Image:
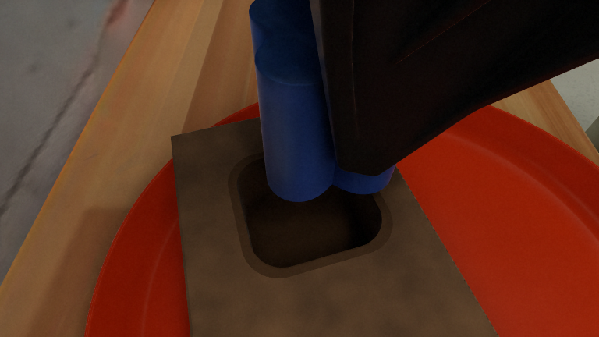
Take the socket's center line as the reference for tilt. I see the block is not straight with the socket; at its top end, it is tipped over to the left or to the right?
It is tipped to the right.

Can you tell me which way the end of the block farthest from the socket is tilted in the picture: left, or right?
Right

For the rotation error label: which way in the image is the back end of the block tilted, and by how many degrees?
Right, 1.7°

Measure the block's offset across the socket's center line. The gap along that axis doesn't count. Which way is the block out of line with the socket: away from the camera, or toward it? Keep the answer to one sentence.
It is out of line away from the camera.

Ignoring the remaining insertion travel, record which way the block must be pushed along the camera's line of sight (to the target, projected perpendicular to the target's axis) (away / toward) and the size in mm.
Toward, 15 mm

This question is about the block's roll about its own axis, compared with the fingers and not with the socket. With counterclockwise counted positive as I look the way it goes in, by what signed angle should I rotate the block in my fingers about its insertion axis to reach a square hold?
5.6°

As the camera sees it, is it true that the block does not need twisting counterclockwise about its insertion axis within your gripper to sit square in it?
No

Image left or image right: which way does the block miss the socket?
Image right

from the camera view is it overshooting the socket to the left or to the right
to the right

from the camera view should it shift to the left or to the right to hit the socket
to the left

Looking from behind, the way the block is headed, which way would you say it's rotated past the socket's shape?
Clockwise.

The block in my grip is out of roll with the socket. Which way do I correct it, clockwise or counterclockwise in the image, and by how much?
Counterclockwise, by 8.6°.
